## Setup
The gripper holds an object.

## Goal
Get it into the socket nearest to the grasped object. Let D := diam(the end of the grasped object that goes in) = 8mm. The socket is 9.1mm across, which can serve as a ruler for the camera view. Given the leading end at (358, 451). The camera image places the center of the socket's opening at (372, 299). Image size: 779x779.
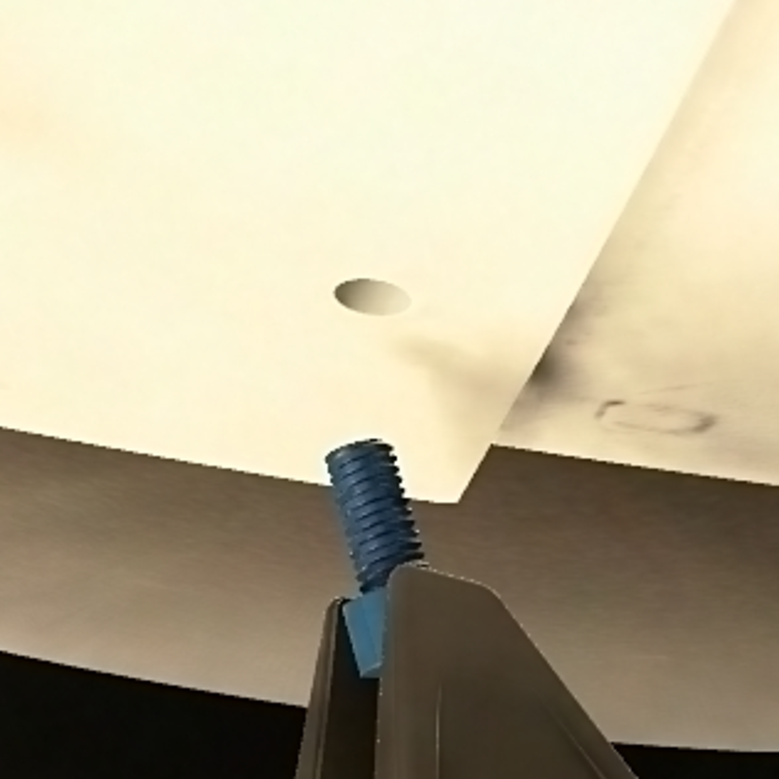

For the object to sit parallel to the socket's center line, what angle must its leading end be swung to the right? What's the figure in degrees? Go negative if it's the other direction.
23

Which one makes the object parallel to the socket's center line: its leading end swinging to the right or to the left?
right

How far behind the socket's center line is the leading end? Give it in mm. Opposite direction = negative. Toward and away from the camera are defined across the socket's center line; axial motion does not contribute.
3.4

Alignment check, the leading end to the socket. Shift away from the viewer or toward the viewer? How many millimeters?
3.4 mm toward

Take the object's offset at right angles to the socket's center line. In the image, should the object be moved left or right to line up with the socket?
Left

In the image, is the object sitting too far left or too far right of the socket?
Right
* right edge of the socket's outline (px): (411, 304)
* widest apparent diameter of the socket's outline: 76 px
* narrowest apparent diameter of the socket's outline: 36 px
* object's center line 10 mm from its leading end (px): (381, 532)
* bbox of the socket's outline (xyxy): [335, 279, 410, 317]
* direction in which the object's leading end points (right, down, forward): [-0.26, -0.87, 0.42]
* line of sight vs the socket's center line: 62°
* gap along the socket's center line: 18.0 mm
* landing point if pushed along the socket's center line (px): (379, 313)
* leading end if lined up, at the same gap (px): (350, 440)
